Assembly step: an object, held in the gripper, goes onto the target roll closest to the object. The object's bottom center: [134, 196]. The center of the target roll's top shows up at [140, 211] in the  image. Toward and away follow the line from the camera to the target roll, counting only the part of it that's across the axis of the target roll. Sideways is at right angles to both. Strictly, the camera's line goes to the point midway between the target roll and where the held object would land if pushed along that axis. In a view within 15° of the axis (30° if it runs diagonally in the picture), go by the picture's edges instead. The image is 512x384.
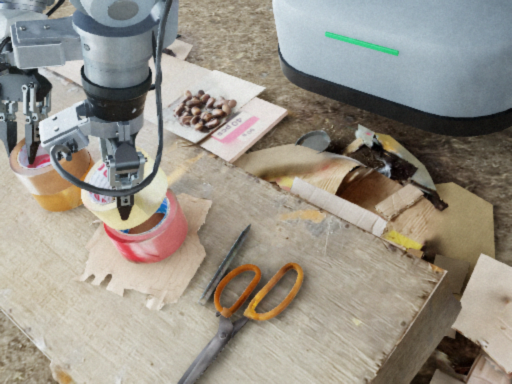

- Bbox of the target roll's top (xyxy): [102, 182, 177, 243]
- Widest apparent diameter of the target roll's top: 79 px
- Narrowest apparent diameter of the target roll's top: 55 px
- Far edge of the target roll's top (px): [127, 188]
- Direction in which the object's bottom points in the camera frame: [0.39, 0.54, 0.74]
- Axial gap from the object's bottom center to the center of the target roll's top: 13.2 mm
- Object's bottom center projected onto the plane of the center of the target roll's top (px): [138, 203]
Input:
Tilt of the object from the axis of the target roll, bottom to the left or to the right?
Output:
Right
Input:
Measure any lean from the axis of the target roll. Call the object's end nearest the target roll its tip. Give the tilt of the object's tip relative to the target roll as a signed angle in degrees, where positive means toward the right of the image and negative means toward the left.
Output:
+14°
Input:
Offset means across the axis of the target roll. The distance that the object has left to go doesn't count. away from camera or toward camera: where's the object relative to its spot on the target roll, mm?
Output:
away from camera, 16.4 mm
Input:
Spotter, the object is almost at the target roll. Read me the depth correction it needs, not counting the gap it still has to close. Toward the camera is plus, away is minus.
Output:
+16.4 mm
